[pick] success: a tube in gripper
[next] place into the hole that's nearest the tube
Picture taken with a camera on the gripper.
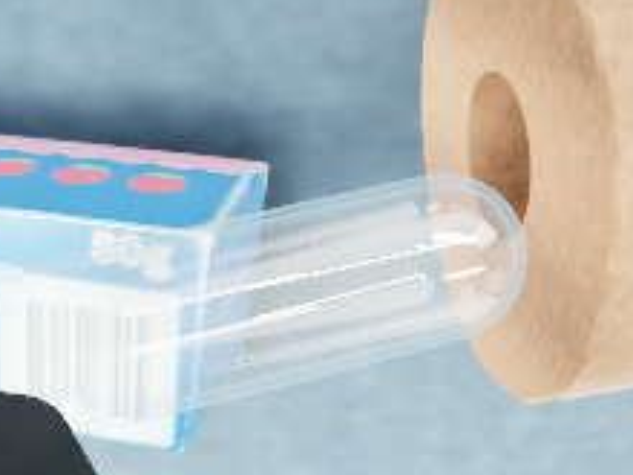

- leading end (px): (515, 239)
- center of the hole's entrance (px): (497, 155)
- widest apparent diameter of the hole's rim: 169 px
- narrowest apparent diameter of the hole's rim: 62 px
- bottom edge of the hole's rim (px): (505, 239)
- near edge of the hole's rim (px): (529, 148)
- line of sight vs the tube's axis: 62 deg
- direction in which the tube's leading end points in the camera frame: [0.97, -0.21, 0.13]
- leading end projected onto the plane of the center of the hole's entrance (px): (523, 238)
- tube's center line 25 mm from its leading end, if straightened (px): (320, 260)
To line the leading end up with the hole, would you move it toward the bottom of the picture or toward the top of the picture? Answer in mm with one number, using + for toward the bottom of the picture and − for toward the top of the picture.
-10.8
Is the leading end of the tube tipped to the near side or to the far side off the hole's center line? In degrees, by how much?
7 deg to the far side
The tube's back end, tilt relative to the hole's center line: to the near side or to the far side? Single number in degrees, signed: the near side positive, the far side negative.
7
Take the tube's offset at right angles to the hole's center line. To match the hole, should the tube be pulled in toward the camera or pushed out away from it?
Pushed out
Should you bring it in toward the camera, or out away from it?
Out away from it
